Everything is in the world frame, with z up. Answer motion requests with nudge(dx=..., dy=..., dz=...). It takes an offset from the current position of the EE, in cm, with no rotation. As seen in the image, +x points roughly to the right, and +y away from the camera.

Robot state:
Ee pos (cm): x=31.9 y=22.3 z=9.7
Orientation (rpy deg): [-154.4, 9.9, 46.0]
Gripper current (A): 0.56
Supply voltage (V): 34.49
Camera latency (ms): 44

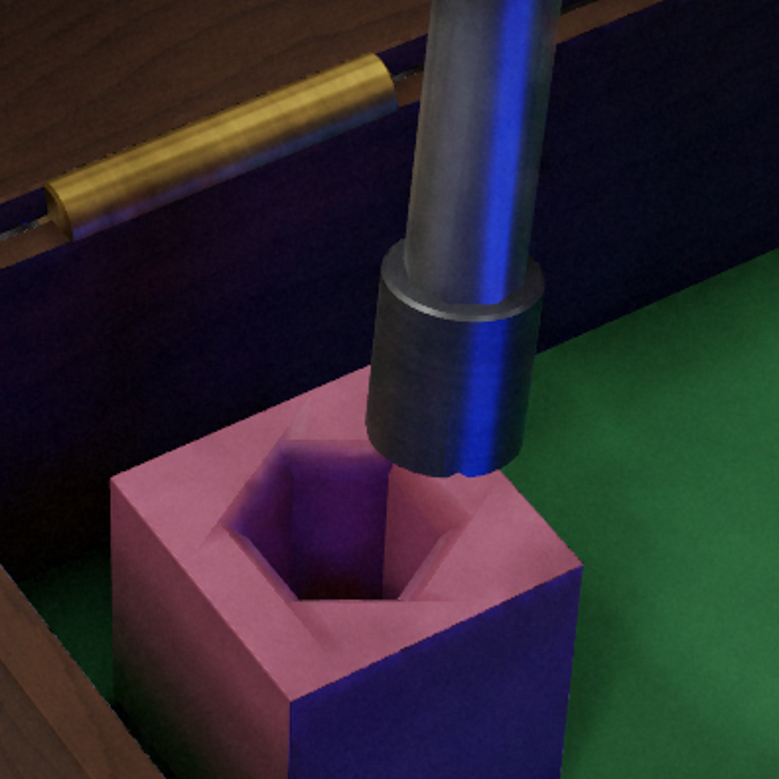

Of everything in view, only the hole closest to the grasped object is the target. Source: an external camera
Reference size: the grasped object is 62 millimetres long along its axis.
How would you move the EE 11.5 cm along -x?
nudge(dx=-11.5, dy=0.0, dz=0.0)
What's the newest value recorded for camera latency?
44 ms
